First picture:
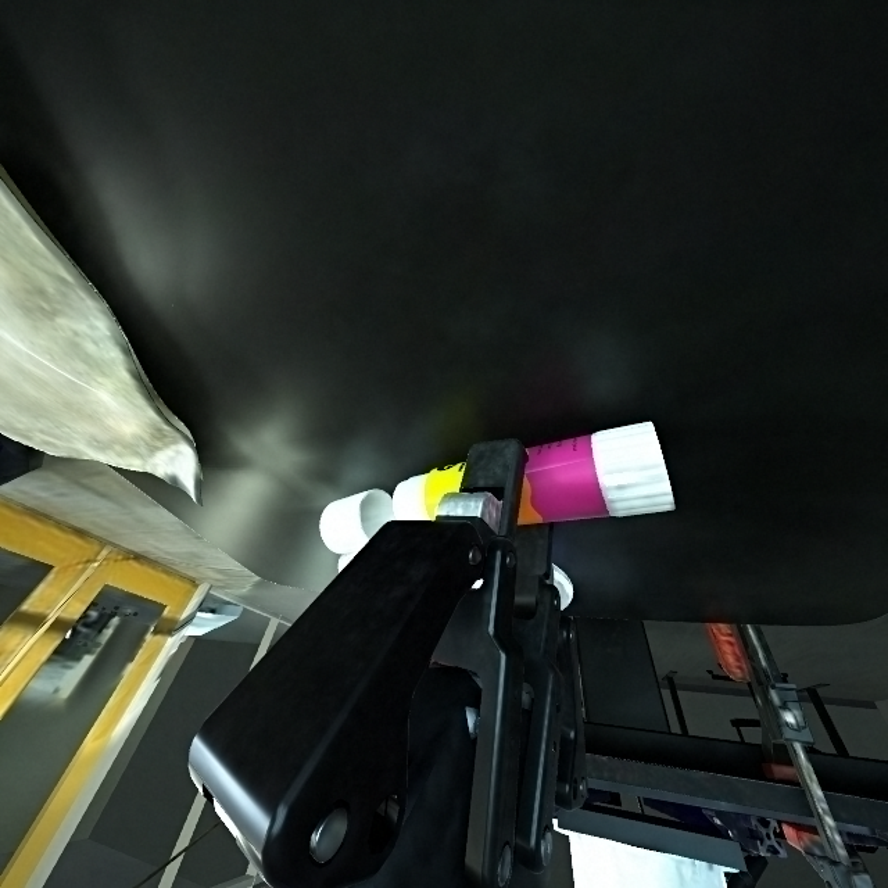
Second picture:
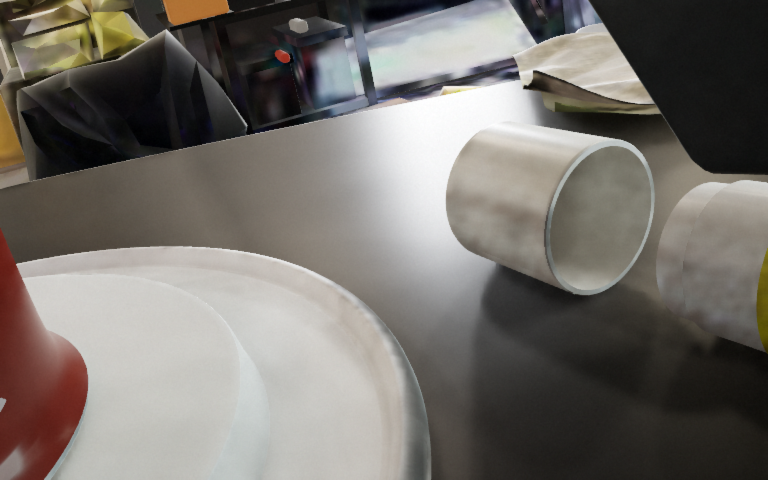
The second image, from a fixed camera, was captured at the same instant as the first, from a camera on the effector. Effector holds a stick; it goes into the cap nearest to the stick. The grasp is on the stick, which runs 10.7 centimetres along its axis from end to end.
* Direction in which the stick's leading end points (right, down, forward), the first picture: [-0.83, 0.22, 0.51]
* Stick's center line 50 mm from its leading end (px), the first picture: (501, 490)

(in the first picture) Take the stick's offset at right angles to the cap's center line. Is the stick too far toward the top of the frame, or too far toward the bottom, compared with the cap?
Too far toward the top

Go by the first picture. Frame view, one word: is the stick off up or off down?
up
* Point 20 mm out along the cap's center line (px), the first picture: (410, 510)
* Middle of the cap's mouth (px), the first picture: (380, 517)

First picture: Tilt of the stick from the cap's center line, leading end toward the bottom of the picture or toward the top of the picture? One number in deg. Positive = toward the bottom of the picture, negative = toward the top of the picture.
-4

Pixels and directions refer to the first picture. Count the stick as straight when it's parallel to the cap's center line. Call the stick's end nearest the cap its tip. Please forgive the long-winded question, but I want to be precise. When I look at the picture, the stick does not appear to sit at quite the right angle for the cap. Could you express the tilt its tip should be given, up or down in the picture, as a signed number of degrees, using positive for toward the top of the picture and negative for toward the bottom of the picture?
-4°
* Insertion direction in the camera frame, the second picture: [-0.56, -0.24, 0.79]
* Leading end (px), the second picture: (700, 250)
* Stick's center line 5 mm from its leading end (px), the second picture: (726, 256)
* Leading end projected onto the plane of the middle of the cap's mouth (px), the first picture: (378, 512)
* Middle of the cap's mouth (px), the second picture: (602, 219)
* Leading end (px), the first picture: (408, 504)

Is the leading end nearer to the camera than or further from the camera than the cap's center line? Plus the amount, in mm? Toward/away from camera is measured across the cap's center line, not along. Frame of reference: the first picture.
Nearer, 0.4 mm
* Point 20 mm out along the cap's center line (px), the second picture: (694, 245)
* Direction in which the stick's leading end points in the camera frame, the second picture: [-0.53, -0.19, 0.83]

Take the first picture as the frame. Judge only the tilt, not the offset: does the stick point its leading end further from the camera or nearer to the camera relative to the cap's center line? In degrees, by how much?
Further, 1 deg

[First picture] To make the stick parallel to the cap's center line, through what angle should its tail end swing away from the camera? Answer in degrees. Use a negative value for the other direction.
1
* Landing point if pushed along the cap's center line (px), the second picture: (610, 224)

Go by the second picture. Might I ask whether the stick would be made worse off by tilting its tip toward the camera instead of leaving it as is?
No

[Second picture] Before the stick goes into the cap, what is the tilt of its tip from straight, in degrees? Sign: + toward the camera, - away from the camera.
-3°
